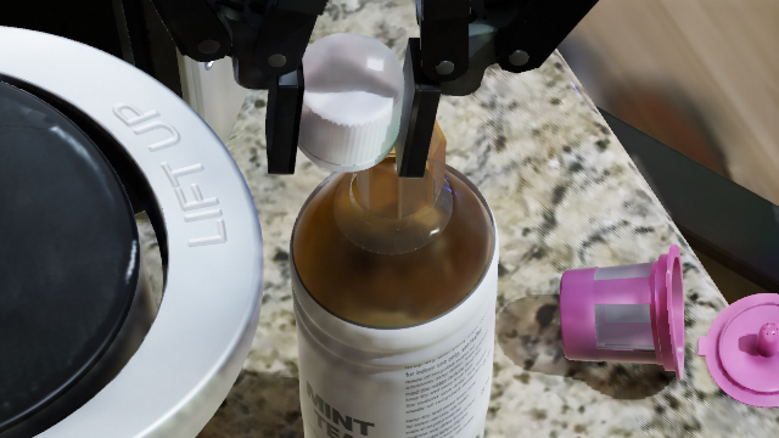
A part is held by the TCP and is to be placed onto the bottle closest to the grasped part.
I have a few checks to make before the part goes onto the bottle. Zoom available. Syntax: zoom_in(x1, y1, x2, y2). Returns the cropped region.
zoom_in(190, 0, 560, 370)
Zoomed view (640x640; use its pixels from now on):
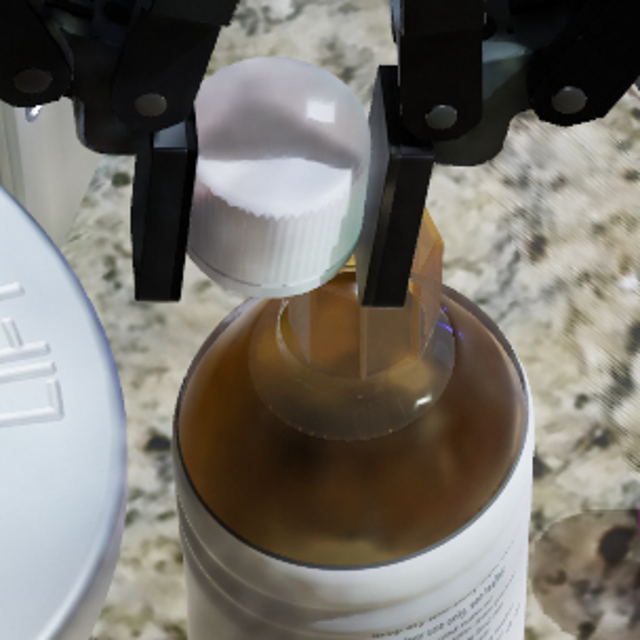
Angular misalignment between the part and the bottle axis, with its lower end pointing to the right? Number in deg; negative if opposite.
-4
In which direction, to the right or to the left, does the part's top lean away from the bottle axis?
Right
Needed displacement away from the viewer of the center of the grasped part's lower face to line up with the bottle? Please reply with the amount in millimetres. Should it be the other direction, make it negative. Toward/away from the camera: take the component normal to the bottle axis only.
2.6
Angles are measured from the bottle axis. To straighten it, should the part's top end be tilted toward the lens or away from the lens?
Away from the lens, 5 degrees.
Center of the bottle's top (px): [365, 240]
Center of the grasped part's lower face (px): [268, 217]
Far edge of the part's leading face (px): [268, 138]
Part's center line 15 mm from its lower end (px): [272, 166]
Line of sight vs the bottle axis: 37°
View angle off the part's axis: 32°
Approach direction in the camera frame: [0.00, 0.57, 0.82]
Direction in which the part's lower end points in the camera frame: [-0.06, 0.49, 0.87]
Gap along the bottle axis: 10.0 mm
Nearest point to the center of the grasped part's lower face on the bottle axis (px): [365, 203]
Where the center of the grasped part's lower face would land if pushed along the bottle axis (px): [270, 254]
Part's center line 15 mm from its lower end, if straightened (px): [266, 159]
